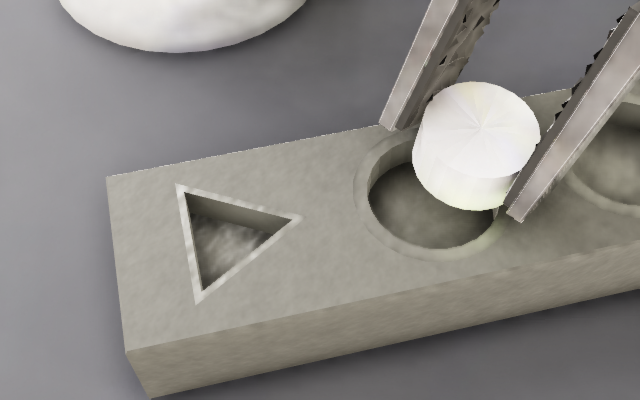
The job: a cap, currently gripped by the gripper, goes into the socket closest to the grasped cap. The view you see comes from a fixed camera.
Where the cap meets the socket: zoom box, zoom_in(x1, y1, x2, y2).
zoom_in(310, 0, 640, 330)
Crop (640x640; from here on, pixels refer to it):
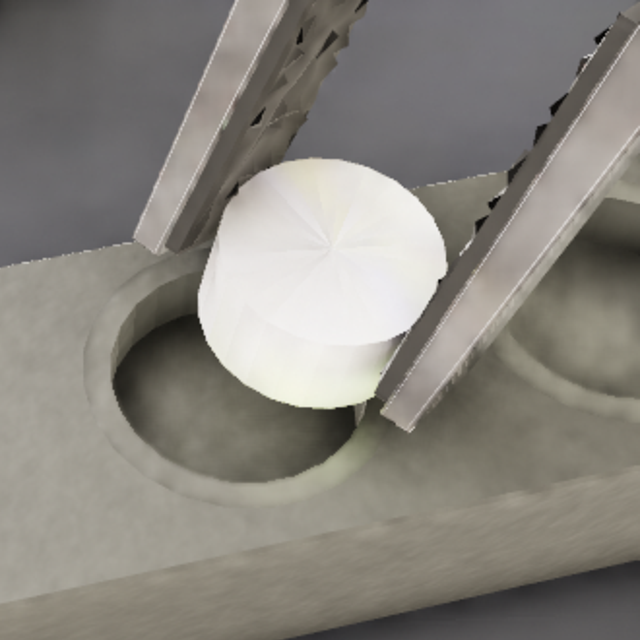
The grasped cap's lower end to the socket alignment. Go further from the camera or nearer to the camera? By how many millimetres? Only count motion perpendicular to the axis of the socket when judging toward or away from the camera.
8 mm nearer
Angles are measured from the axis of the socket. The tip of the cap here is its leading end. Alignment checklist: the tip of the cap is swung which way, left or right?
left
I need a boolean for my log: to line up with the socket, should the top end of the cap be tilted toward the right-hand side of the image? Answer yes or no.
no
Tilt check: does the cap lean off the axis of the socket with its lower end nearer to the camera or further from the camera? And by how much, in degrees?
1 degree further
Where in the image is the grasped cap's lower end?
(305, 321)
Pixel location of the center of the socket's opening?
(239, 370)
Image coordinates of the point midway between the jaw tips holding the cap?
(306, 299)
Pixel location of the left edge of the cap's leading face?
(201, 295)
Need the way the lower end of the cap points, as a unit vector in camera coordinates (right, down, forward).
[-0.05, 0.51, 0.86]
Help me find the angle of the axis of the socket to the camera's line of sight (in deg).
34
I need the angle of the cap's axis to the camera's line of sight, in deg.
35
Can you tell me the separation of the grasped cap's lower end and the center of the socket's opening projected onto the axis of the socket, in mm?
2
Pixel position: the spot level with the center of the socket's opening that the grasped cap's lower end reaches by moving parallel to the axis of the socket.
(303, 330)
